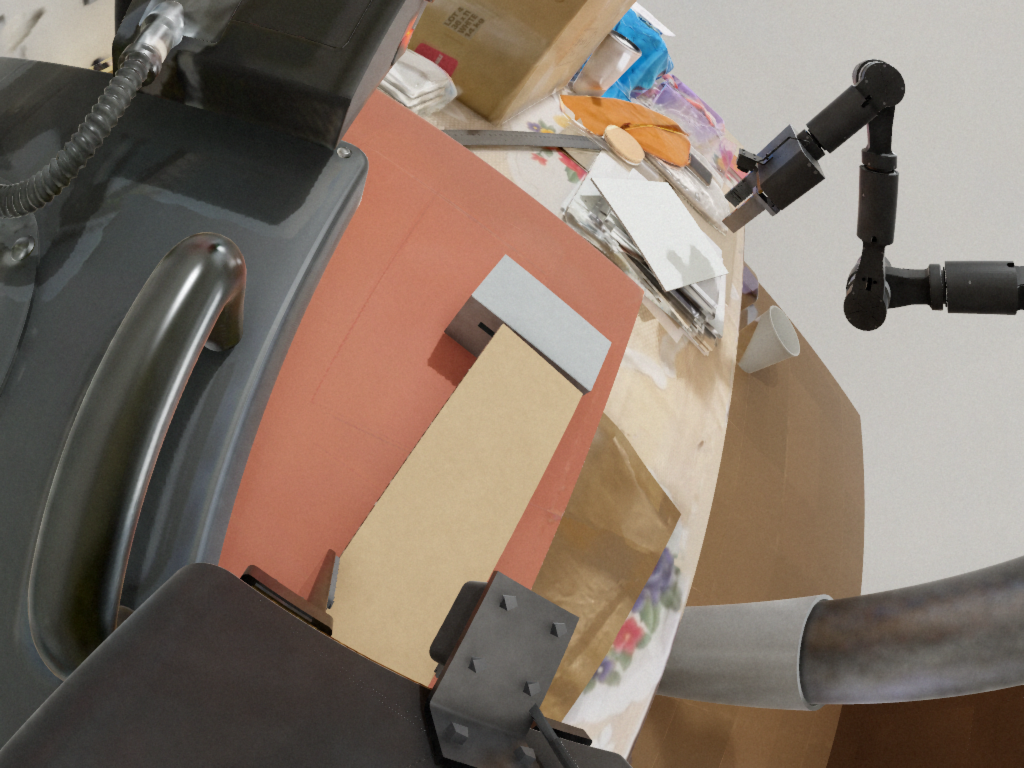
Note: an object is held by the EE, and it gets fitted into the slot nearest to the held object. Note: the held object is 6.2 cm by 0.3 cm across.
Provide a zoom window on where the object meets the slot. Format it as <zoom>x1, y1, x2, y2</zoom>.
<zoom>280, 158, 890, 768</zoom>
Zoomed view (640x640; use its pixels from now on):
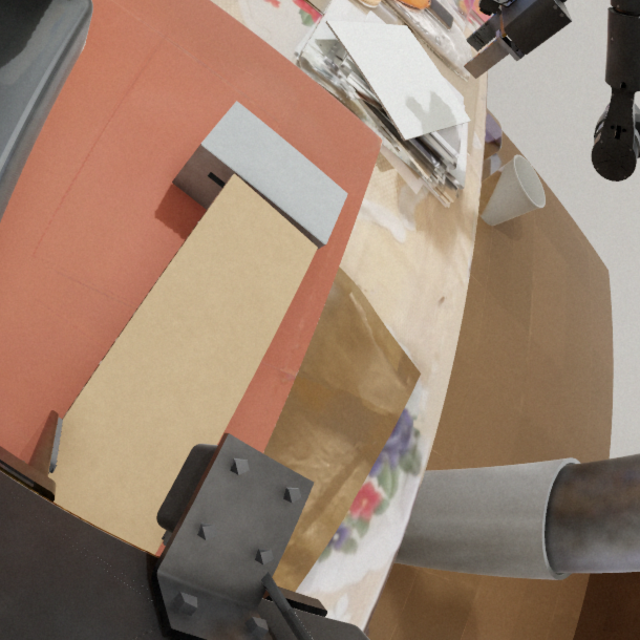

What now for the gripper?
Roll the object 3.1° counterclockwise, as seen from its rear end. Shift the object 13.1 mm left and 20.8 mm to the far side. Then push it straight in.

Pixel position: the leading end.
(275, 212)

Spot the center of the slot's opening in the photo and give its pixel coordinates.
(251, 207)

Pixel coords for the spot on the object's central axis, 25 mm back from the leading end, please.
(256, 245)

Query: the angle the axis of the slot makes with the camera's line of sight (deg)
51.2°

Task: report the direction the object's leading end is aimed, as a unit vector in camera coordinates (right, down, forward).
[0.44, -0.70, 0.56]

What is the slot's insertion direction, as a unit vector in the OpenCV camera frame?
[0.42, -0.70, 0.58]

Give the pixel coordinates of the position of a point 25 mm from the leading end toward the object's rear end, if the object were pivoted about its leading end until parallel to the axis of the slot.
(257, 245)

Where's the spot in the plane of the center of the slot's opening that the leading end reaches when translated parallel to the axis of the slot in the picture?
(283, 199)
